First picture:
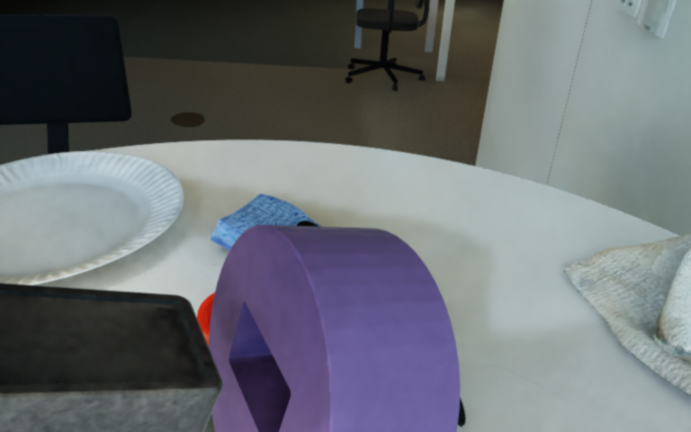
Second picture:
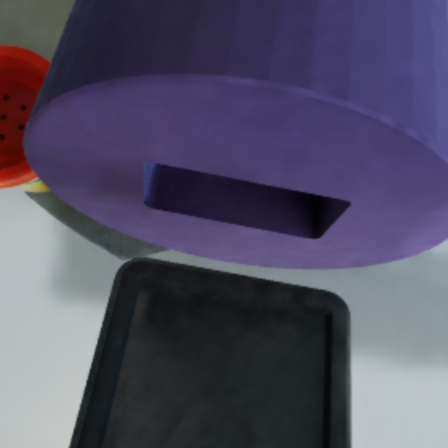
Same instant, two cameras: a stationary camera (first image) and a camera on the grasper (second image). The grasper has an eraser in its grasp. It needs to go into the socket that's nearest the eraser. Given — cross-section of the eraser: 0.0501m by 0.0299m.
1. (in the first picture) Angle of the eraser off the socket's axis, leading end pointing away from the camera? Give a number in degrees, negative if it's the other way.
5.3

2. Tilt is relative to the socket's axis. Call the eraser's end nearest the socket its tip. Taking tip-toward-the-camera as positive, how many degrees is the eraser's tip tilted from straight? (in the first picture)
-5.3 degrees

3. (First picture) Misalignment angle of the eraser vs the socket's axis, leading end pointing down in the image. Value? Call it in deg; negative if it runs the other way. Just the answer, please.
5.0

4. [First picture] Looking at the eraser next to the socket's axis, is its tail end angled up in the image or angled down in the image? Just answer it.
up

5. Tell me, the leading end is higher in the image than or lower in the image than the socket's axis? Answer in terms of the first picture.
higher

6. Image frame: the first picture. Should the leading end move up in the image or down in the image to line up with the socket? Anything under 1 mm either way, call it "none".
down

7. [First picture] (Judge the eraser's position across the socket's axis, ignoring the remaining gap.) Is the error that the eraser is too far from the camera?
No

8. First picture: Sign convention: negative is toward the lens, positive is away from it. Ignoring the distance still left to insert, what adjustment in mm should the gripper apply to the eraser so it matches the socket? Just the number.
3.7

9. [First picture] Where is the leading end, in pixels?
(193, 371)

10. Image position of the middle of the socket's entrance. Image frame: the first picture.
(256, 374)

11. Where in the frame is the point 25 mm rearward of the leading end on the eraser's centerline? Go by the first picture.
(120, 371)

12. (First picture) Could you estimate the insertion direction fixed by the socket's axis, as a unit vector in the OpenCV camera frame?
[0.85, 0.04, 0.52]

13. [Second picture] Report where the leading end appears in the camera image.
(228, 294)

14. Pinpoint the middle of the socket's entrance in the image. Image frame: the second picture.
(239, 204)

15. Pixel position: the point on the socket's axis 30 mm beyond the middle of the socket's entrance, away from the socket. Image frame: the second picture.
(221, 321)

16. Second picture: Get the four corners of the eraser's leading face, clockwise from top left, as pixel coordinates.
(129, 251), (345, 291), (308, 329), (129, 297)

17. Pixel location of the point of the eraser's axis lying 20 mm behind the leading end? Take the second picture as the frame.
(215, 386)

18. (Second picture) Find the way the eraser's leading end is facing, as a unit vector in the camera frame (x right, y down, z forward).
[0.13, -0.80, 0.59]

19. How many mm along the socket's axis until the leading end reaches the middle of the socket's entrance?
24.7 mm

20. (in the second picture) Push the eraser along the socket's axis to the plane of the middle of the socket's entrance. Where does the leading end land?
(243, 197)

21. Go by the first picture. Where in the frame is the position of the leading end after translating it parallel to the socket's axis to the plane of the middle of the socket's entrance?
(259, 364)
